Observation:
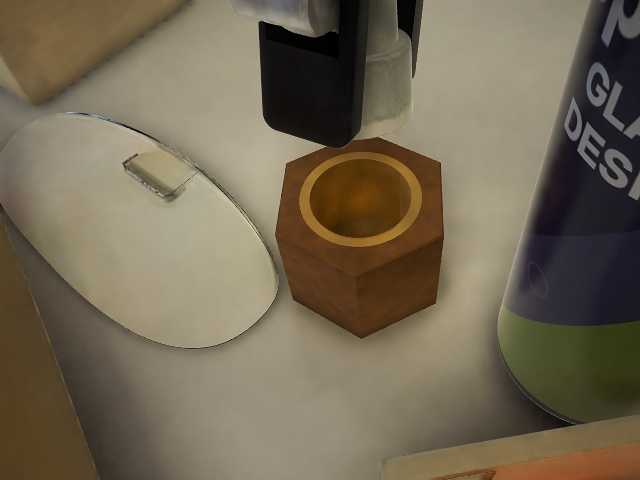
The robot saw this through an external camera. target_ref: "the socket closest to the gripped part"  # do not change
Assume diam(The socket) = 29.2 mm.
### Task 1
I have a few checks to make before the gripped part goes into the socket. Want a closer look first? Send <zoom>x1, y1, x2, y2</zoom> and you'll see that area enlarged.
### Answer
<zoom>180, 30, 480, 330</zoom>
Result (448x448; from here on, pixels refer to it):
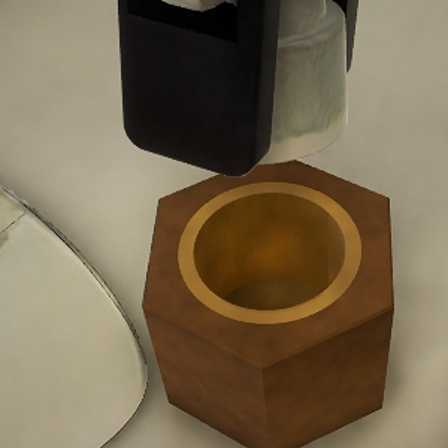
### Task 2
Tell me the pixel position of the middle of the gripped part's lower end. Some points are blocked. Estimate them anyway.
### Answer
(261, 125)
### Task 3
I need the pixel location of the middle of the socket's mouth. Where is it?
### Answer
(268, 248)
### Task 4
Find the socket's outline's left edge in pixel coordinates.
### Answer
(193, 254)
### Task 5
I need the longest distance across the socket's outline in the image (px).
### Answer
152
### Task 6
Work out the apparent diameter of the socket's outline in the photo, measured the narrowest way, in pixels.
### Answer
117
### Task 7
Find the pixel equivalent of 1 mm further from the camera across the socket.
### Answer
4.0
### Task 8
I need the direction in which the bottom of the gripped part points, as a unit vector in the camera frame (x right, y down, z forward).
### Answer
[0.09, 0.79, 0.61]
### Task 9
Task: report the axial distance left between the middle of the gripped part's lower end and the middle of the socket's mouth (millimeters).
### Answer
31.9
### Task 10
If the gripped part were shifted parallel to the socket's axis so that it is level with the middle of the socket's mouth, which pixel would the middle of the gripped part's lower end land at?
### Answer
(270, 250)
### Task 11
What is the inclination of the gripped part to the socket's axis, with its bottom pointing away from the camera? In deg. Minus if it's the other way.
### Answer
-17
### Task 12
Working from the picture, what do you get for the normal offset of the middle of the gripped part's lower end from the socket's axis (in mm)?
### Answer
0.5
